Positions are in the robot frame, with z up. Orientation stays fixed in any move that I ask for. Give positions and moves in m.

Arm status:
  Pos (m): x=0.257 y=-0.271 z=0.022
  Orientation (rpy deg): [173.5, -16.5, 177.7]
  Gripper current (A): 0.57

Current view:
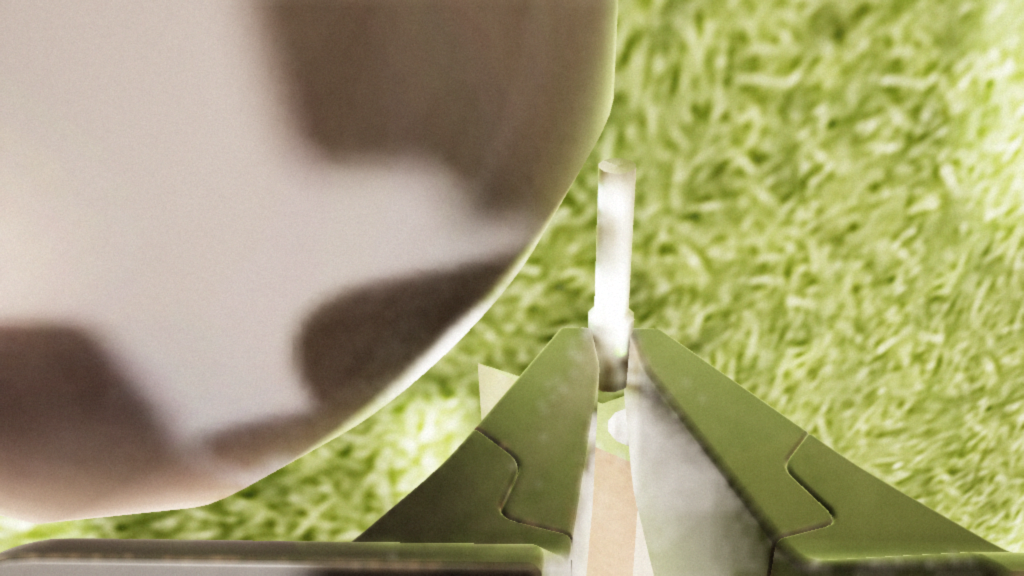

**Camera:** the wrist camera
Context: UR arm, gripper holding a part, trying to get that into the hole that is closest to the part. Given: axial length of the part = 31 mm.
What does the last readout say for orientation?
[173.5, -16.5, 177.7]
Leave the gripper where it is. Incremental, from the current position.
x=0.000 y=0.000 z=0.000
